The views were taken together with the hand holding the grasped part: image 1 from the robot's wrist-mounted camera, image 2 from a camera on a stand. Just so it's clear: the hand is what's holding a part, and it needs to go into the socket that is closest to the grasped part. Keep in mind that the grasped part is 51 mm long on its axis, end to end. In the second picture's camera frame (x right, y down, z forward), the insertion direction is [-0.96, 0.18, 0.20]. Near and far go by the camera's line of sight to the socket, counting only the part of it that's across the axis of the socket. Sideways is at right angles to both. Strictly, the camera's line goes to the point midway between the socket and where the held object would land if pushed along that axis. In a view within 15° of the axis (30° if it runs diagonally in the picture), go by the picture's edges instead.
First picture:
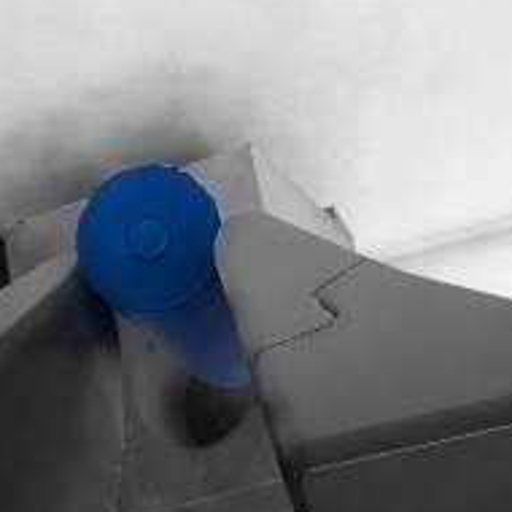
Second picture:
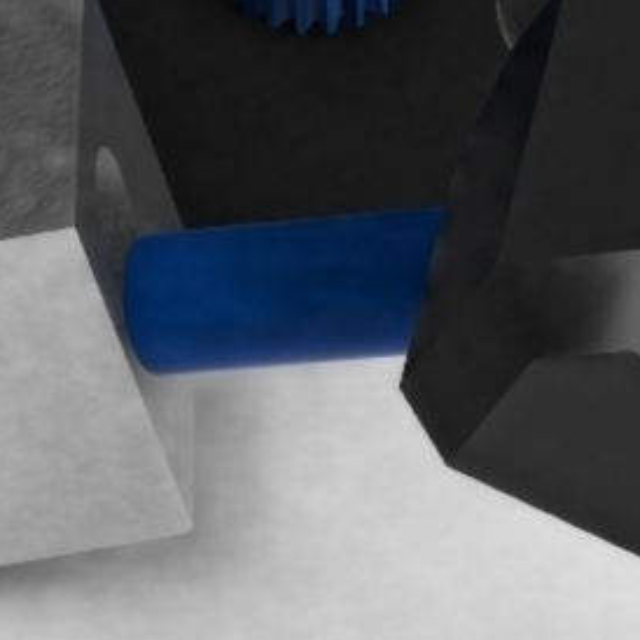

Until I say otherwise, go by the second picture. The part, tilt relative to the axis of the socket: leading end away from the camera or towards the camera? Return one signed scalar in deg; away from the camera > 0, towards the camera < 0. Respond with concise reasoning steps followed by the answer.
If it were straight, the part would be seen about 78° from end-on
It's seen about 68° from end-on
Its rear end leans 78 - 68 = 10° towards the camera, so its leading end points away from the camera
So: 10
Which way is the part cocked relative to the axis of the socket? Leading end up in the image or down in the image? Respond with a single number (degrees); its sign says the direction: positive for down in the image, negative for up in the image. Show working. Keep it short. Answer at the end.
Leading end at [145, 305]
20 mm back along its center line: [330, 289]
If it were straight, that would be at [338, 270]
The difference has a component of 17.2 px down in the image
At about 10.06 px/mm, that's 17.2 / 10.06 = 1.7 mm
Its rear end leans asin(1.7 / 20) = 5° that way, so its leading end points up in the image
So: -5
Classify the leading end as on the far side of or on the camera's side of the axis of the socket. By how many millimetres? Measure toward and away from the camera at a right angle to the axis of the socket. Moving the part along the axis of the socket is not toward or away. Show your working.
The second picture: leading end at [145, 305], socket at [119, 231]
The first picture: leading end at [229, 332], socket at [193, 381]
Let g be the gap along the axis, d the offset away from the second picture's camera, and s the offset downward in the second picture
s ≈ 7.7 mm
In the second picture it looks 1.2 mm out along the axis: 0.98 g + 0.2 d = 1.2
In the first picture it looks -1.7 mm out along the axis: 0.41 g + 0.91 d - 0.1 s = -1.7
Solving: g = 1.6 mm, d = -1.7 mm
So: Camera's side, 1.7 mm
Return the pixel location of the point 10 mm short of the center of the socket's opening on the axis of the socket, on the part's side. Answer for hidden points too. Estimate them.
[215, 214]
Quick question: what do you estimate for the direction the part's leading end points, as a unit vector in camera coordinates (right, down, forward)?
[-0.92, 0.08, 0.38]
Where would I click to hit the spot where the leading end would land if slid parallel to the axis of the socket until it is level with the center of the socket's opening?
[129, 308]
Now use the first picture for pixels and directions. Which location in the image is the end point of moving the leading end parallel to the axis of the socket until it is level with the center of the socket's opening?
[233, 335]
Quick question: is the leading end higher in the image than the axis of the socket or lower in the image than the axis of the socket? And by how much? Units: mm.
Higher, 7.6 mm
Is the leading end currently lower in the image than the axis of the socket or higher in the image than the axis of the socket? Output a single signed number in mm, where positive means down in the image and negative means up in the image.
-7.6
